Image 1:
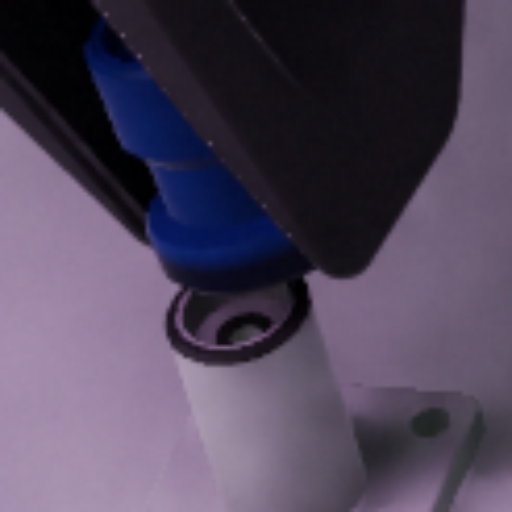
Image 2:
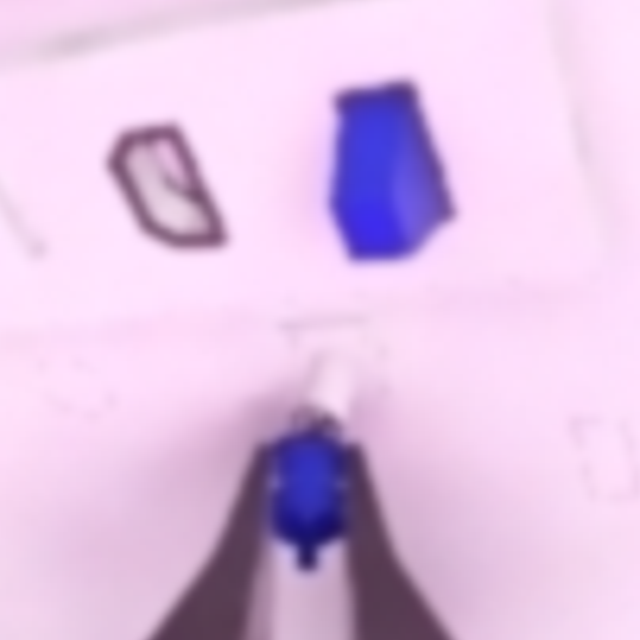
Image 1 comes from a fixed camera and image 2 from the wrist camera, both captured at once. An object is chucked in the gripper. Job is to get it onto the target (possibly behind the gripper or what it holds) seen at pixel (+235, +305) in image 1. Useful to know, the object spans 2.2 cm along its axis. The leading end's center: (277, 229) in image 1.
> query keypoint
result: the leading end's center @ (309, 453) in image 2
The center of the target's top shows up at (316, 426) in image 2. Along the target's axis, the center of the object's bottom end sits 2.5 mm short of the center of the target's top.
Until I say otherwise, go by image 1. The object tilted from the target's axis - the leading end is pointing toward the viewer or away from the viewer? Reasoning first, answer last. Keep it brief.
If it were straight, the object would be seen about 49° from end-on
It's seen about 62° from end-on
Its tail end leans 62 - 49 = 13° away from the viewer, so its leading end points toward the viewer
Answer: Toward
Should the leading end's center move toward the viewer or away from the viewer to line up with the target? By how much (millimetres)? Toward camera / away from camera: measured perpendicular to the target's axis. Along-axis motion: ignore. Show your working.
Image 1: leading end at (277, 229), target at (235, 305)
Image 2: leading end at (309, 453), target at (316, 426)
Let g be the gap along the axis, d the offset away from image 1's camera, and s the offset to the right in image 1
s ≈ 3.5 mm
In image 1 it looks 3.3 mm out along the axis: 0.75 g + 0.66 d = 3.3
In image 2 it looks 0.4 mm across the axis (right is positive): 0.9 d - 0.45 s = 0.4
Solving: g = 2.5 mm, d = 2.2 mm
Answer: Toward, 2.2 mm
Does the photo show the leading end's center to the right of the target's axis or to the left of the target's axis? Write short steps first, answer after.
Leading end at (277, 229), target at (235, 305)
Gap along the axis ≈ 2.5 mm
Pushed straight on, it lands at (287, 261)
Its miss has a component of 62.8 px to the right
Scale that way ≈ 17.85 px/mm
Offset = 62.8 / 17.85 = 3.5 mm
Answer: Right
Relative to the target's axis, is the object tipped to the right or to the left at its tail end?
Left
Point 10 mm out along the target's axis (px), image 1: (193, 176)
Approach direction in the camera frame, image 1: [0.28, 0.64, 0.71]
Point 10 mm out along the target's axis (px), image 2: (301, 472)
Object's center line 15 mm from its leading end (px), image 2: (307, 531)
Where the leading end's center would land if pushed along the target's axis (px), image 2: (313, 442)
